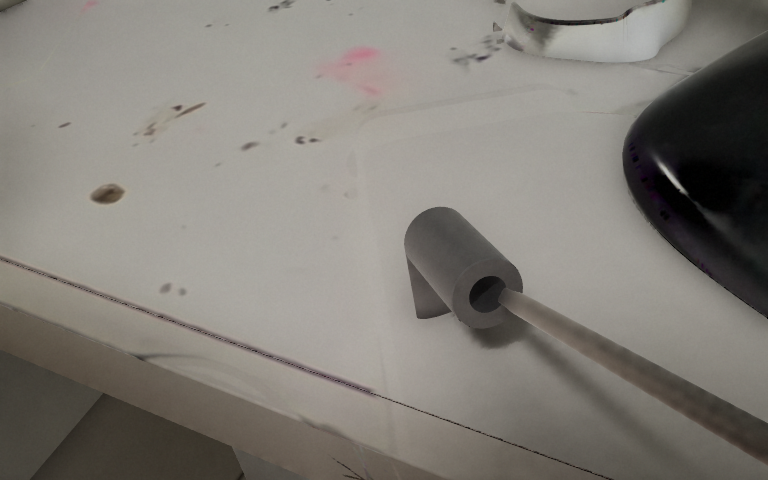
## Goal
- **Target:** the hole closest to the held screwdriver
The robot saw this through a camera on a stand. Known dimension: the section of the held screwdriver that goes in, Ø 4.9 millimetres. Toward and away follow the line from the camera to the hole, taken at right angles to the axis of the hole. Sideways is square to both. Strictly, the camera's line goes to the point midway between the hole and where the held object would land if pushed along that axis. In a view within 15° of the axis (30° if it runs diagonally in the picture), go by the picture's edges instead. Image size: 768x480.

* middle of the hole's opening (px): [488, 294]
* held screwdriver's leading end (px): [501, 294]
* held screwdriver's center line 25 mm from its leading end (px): [543, 317]
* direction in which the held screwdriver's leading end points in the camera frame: [-0.23, -0.14, 0.96]
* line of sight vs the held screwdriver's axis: 23°
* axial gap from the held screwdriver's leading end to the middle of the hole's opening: 6 mm
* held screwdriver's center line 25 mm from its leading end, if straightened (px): [549, 344]
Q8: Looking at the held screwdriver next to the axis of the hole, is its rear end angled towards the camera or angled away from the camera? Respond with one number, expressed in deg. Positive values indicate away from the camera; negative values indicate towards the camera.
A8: -14
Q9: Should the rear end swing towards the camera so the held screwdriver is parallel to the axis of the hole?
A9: no
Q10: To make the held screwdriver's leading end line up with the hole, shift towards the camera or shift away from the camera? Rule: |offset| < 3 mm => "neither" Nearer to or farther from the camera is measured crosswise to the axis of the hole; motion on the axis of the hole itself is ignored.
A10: neither
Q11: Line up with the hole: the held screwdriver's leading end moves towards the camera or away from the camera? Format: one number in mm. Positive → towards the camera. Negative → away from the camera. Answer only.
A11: -1
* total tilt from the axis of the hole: 15°
